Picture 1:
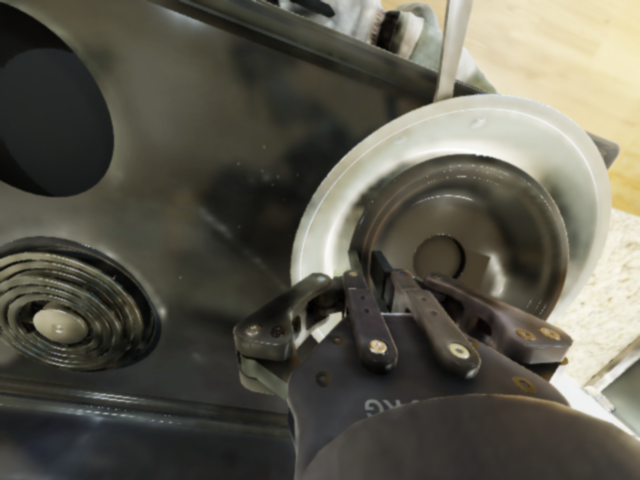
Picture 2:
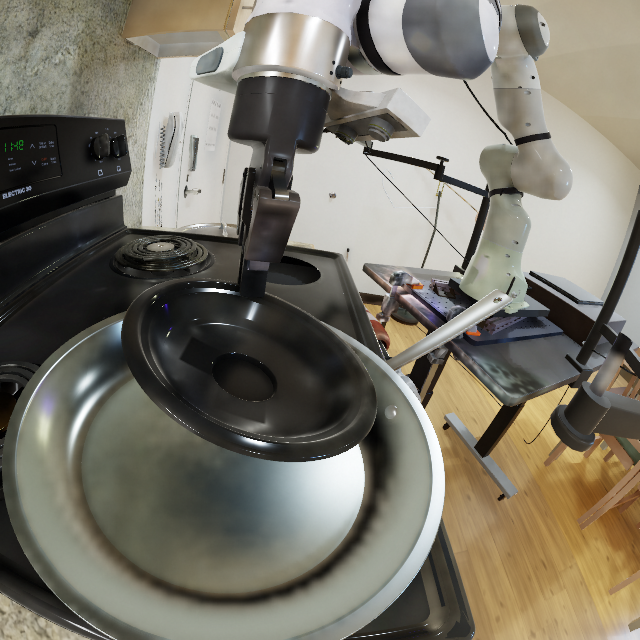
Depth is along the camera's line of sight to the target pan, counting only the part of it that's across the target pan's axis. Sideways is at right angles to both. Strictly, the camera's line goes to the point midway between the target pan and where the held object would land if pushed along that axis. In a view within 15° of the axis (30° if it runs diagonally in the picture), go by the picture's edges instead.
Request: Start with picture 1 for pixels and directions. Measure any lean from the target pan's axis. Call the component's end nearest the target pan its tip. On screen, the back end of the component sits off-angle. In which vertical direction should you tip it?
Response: Down
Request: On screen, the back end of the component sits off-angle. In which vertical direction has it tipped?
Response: Up
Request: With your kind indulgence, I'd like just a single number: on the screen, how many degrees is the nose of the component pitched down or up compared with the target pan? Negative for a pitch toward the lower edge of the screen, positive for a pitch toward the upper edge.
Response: -13°
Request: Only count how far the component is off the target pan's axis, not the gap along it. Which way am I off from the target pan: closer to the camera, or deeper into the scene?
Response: Closer to the camera.
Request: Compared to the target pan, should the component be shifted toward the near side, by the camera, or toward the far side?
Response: Toward the far side, 24.1 mm.
